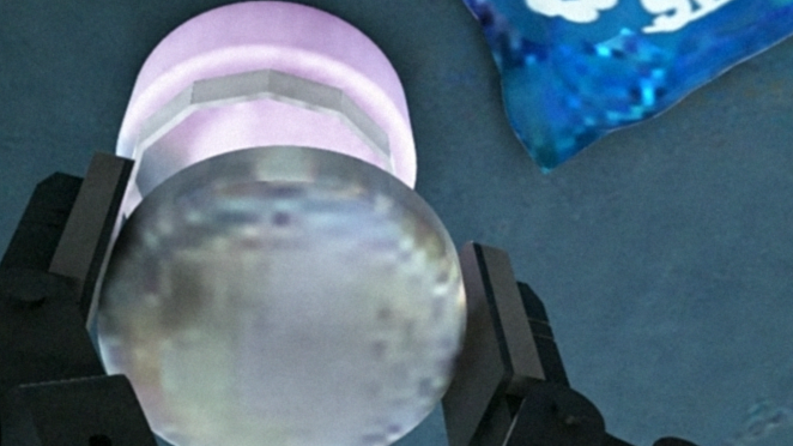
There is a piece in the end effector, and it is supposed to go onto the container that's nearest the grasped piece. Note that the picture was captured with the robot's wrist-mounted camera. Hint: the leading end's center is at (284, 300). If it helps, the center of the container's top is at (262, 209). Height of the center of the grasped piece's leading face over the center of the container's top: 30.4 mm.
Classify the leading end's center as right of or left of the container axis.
right

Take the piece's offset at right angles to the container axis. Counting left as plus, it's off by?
-4.8 mm

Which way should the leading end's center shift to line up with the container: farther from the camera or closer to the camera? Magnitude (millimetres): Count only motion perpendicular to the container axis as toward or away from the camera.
farther, 5.6 mm

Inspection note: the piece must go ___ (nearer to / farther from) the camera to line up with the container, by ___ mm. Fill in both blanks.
Farther from, 5.6 mm

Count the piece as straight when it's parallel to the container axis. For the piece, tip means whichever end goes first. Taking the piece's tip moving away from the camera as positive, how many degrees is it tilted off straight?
7°

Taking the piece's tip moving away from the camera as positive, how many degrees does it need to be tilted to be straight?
-7°

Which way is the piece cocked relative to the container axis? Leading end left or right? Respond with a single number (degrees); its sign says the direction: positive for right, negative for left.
0
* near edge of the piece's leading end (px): (293, 143)
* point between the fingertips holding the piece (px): (291, 248)
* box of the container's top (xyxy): [123, 94, 400, 308]
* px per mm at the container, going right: 5.2
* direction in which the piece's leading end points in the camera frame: [-0.05, -0.50, 0.87]
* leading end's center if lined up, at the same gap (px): (255, 323)
